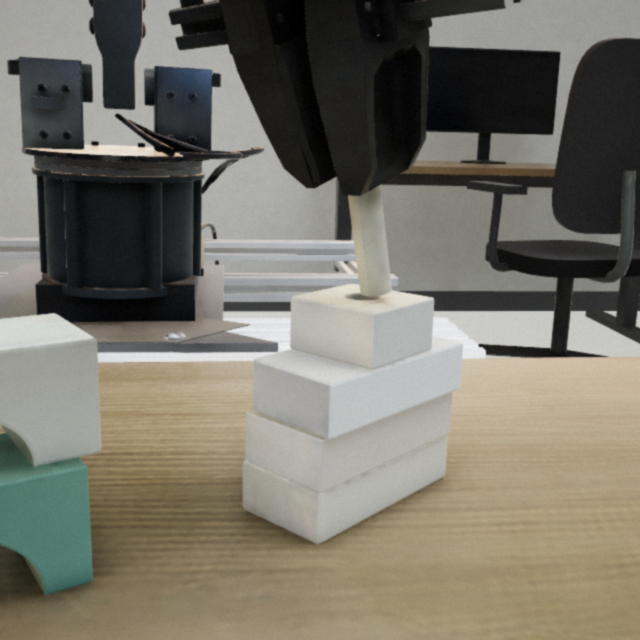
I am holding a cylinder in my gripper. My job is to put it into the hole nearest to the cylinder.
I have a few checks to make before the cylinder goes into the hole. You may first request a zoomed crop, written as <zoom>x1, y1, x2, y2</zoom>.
<zoom>280, 150, 450, 320</zoom>
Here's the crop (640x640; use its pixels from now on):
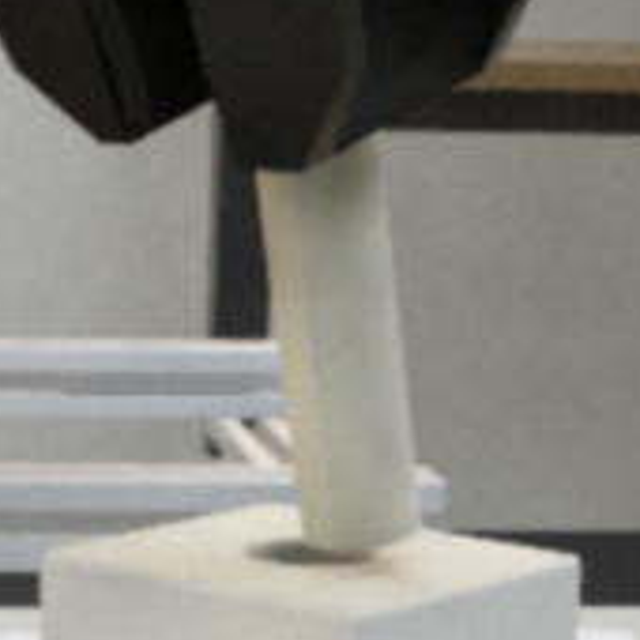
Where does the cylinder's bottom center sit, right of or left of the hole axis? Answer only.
Right
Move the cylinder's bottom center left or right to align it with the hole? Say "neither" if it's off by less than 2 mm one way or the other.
Left
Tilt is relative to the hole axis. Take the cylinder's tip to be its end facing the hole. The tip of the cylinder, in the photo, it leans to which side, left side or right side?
right
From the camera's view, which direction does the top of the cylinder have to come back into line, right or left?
Right
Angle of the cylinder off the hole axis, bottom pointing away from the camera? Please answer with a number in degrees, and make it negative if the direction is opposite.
9
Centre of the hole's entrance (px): [309, 551]
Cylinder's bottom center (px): [361, 530]
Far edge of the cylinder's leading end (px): [360, 510]
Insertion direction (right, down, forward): [-0.02, 0.97, 0.23]
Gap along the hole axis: 2 mm
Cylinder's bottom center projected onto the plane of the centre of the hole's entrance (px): [360, 562]
